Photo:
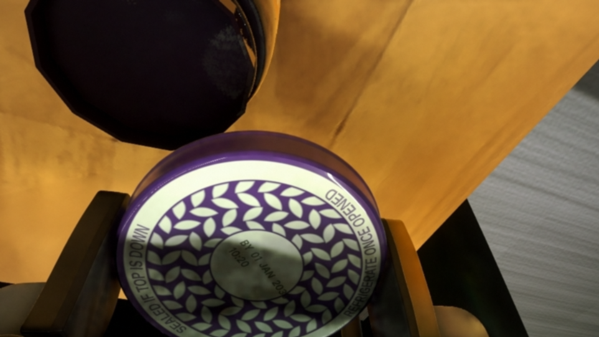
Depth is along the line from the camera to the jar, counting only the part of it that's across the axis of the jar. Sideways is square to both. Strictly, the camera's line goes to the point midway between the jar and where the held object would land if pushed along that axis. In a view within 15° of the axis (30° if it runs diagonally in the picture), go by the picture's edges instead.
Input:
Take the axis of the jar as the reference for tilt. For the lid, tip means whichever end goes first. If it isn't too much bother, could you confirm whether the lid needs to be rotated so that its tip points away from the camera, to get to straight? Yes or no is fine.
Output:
No

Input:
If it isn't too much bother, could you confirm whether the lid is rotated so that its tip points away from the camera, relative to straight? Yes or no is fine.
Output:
Yes

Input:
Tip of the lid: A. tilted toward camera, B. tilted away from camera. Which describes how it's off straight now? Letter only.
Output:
B

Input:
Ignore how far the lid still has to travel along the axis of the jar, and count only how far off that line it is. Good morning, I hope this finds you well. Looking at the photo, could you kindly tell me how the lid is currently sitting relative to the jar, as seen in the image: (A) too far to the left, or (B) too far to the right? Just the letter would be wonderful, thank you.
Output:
B

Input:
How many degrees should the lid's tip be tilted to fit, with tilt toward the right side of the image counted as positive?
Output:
-2°

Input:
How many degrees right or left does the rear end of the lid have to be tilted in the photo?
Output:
2° right.

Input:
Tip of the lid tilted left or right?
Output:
Right

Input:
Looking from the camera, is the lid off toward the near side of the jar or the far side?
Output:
Far side

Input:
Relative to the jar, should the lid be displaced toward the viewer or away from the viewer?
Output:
Toward the viewer

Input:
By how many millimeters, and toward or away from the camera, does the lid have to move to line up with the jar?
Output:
17.8 mm toward the camera.
